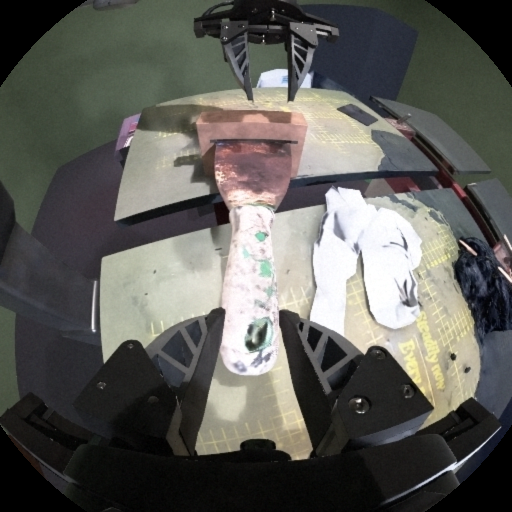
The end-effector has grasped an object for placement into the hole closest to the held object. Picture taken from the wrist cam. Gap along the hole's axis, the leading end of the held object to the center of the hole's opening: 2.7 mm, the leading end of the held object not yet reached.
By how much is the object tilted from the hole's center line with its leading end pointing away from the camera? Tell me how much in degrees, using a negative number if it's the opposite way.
1
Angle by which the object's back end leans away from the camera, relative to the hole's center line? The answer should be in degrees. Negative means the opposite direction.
-1
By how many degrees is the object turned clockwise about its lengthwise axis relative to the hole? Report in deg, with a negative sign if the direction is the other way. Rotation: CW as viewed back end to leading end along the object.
1
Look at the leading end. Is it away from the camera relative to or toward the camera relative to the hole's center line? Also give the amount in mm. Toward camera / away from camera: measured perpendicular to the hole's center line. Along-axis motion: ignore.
Away, 0.2 mm
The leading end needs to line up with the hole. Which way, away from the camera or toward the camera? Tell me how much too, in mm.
Toward, 0.2 mm
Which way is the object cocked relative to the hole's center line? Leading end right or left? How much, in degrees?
Right, 1°
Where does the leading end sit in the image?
(253, 141)
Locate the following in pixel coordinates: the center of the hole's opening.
(254, 140)
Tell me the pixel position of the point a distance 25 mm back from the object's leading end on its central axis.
(253, 153)
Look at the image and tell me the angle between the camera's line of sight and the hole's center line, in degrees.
30°
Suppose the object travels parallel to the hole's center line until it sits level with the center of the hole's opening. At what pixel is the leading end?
(253, 140)
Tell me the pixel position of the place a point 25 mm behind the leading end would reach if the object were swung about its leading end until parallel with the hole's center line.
(254, 154)
